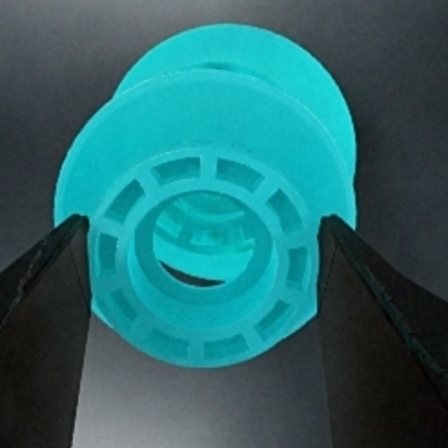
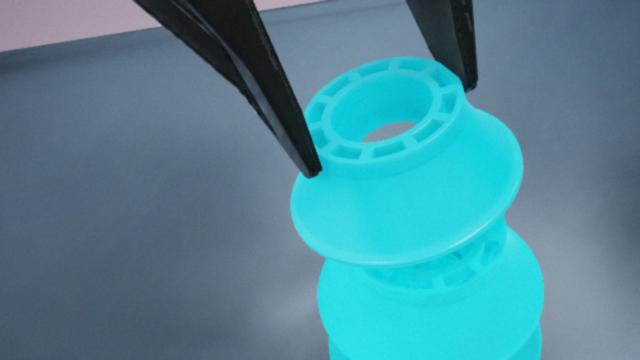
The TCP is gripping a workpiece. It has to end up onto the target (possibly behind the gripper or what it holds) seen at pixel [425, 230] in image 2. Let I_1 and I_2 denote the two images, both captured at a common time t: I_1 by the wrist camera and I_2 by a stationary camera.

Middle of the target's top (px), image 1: (214, 159)
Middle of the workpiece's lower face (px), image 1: (204, 220)
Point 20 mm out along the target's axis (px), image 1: (201, 165)
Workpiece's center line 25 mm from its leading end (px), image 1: (202, 262)
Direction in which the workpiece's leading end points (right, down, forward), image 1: [0.02, -0.31, 0.95]
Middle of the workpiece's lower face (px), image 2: (404, 181)
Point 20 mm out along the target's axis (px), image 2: (422, 177)
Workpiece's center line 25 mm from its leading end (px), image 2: (381, 108)
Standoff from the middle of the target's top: 7.2 mm
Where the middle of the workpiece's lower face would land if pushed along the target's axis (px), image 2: (405, 199)
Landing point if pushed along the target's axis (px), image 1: (209, 216)

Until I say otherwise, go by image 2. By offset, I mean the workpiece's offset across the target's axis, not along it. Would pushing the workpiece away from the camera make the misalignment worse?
Yes

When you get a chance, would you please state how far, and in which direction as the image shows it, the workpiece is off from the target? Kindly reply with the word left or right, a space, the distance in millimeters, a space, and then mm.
left 4.6 mm

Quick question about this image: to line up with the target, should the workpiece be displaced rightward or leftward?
It should be displaced rightward.

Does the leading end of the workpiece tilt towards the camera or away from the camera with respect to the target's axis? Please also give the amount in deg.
Towards, 6 deg

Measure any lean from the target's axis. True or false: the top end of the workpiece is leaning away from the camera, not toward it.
True

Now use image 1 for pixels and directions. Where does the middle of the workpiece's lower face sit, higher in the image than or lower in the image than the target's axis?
Lower

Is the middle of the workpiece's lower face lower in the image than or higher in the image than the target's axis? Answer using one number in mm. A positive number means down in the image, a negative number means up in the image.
12.2
